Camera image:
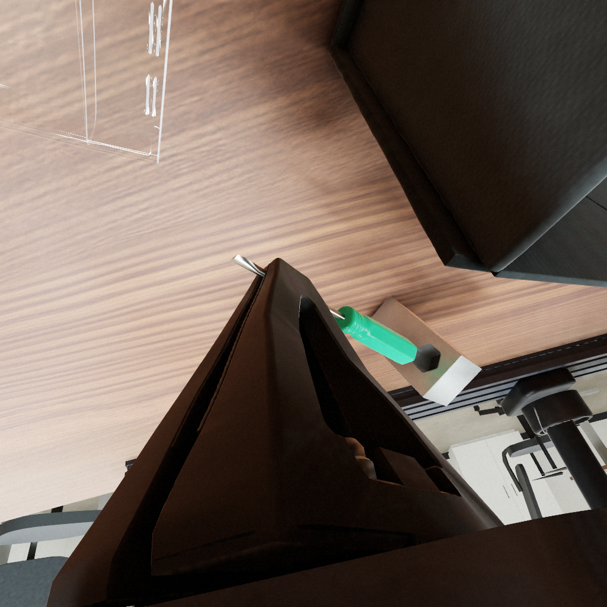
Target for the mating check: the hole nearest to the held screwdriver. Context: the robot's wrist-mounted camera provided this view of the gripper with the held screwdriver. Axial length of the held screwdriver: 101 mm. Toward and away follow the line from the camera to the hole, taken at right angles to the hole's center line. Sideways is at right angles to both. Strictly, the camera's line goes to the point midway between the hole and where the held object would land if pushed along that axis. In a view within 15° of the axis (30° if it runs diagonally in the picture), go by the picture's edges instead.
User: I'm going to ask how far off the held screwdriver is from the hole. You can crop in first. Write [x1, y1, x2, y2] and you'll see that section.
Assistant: [360, 300, 470, 410]
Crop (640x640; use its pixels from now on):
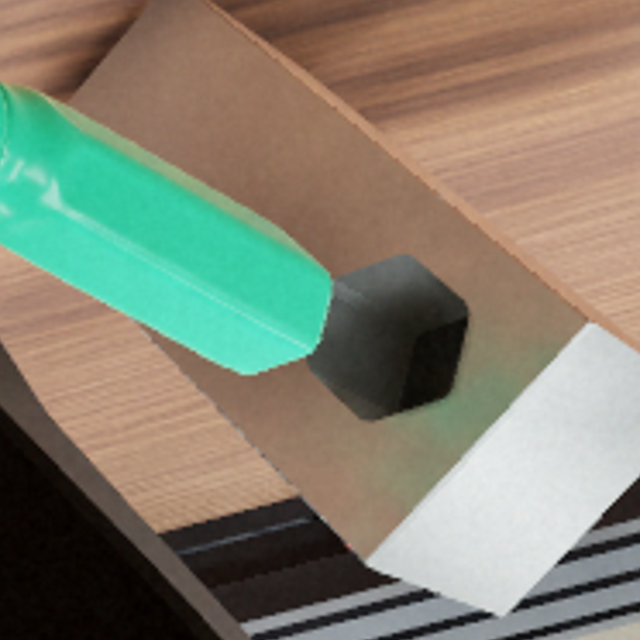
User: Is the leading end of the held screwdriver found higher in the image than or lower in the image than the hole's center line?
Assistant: lower
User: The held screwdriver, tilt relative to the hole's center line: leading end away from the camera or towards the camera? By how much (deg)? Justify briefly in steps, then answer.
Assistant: Leading end at (277, 310)
30 mm back along its center line: (80, 201)
If it were straight, that would be at (80, 205)
The difference has a component of 1.4 px away from the camera
At about 12.25 px/mm, that's 1.4 / 12.25 = 0.1 mm
Its tail end leans asin(0.1 / 30) = 0° that way
=> 0 degrees
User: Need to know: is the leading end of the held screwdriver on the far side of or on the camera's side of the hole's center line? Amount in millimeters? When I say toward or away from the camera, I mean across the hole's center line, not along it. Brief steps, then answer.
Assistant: Leading end at (277, 310), hole at (386, 337)
Gap along the axis ≈ 14.4 mm
Pushed straight in, it lands at (355, 352)
Its miss has a component of 20.0 px away from the camera
Scale that way ≈ 11.52 px/mm
Offset = 20.0 / 11.52 = 1.7 mm
=> far side, 1.7 mm
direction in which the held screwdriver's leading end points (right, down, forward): [0.65, 0.35, 0.68]
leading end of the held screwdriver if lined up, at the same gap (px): (310, 294)
